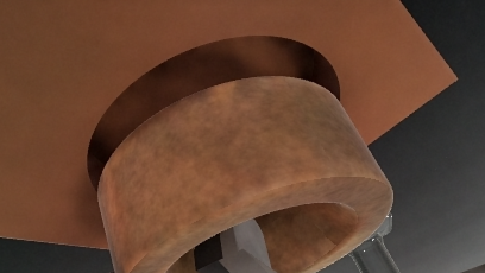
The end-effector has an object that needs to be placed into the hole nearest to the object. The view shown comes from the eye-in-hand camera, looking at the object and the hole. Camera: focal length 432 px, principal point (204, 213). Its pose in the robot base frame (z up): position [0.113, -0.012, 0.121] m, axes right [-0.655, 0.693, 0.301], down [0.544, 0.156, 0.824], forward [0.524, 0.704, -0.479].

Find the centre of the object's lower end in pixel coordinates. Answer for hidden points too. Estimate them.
(223, 171)
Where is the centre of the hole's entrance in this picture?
(218, 149)
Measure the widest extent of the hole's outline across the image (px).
268
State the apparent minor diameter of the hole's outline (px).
162
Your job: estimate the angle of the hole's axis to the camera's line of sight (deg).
54
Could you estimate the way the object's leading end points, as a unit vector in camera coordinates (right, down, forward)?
[-0.30, -0.84, 0.45]
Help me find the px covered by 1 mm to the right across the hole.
3.3
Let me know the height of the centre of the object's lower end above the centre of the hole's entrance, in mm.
5.6
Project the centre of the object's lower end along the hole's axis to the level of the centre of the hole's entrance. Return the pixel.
(218, 157)
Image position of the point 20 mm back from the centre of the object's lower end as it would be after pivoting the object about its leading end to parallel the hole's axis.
(246, 225)
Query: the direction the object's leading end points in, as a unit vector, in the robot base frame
[-0.02, -0.03, -1.00]
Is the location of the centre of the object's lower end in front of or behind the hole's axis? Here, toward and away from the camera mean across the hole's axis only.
Behind
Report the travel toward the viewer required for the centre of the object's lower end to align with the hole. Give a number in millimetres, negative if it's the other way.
4.3
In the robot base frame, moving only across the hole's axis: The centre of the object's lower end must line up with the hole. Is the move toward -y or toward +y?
-y
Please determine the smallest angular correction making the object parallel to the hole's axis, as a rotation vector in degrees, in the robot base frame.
[1, -1, 0]
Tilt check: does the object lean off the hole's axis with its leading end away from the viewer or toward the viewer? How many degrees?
2° toward
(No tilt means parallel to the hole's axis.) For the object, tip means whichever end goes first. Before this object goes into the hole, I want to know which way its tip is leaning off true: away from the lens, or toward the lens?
Toward the lens
